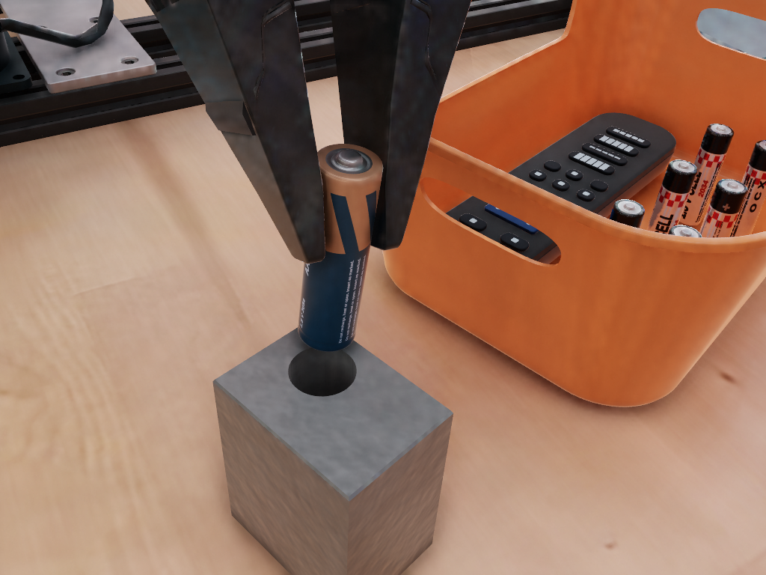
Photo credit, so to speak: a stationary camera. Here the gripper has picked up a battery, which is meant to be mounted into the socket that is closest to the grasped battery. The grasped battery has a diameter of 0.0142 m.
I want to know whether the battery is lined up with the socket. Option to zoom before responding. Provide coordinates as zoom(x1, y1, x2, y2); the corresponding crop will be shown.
zoom(110, 50, 470, 410)
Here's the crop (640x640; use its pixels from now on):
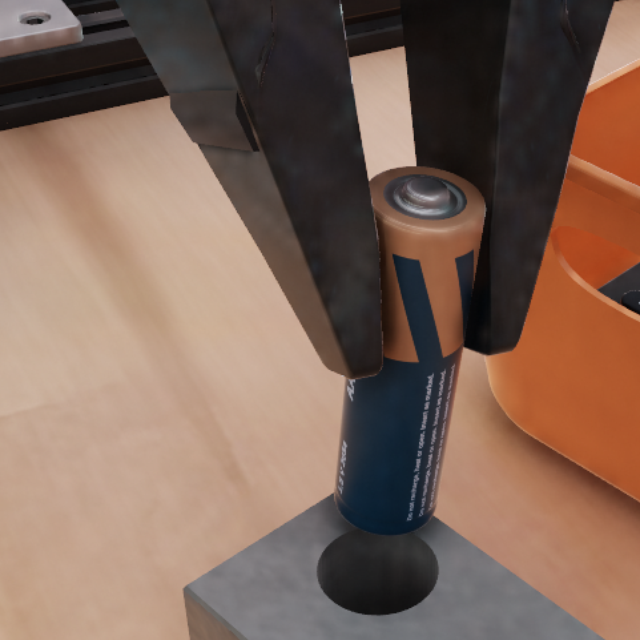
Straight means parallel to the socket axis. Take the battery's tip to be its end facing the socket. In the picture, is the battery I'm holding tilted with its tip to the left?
Yes
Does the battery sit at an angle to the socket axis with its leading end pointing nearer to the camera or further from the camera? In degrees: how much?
further, 1°
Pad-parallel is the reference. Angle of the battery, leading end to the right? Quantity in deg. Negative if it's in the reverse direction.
1
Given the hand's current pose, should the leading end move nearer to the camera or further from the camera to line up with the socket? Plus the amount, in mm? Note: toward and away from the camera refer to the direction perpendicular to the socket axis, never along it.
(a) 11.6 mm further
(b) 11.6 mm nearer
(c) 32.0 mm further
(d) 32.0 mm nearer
b
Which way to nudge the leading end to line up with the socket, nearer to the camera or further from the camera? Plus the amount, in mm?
nearer, 11.6 mm
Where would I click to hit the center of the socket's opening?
(378, 569)
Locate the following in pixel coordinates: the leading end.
(385, 500)
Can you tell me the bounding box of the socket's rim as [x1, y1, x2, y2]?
[316, 526, 438, 615]
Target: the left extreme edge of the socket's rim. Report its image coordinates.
(316, 569)
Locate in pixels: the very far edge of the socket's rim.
(378, 526)
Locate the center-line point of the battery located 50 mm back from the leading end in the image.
(426, 188)
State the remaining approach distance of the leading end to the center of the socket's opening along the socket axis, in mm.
1.3 mm
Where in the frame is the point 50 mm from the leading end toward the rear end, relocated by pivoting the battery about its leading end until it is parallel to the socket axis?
(385, 183)
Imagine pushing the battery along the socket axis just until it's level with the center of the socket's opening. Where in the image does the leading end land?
(385, 507)
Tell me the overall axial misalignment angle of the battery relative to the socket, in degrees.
5°
